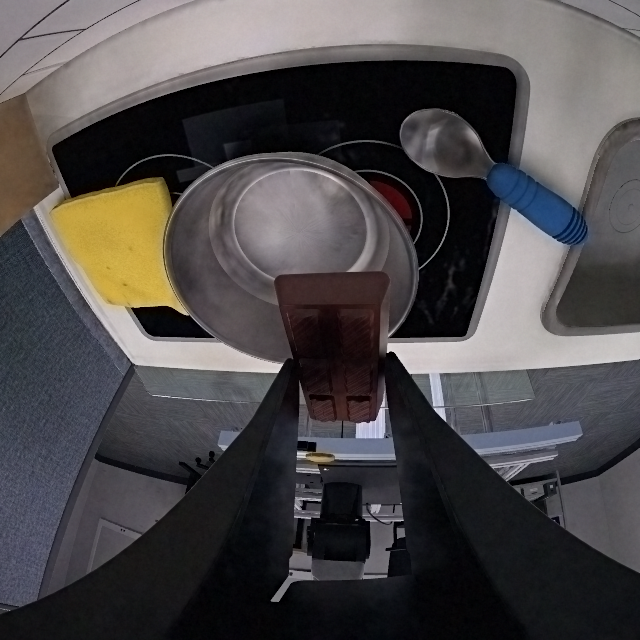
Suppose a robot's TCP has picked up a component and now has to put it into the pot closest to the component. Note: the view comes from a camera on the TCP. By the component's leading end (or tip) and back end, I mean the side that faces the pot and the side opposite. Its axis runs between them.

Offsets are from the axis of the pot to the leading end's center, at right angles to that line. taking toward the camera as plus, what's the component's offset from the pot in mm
+3.9 mm

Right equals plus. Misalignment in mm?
25.6 mm

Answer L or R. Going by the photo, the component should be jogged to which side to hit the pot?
L

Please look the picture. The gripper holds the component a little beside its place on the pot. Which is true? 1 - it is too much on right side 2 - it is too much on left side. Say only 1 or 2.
1
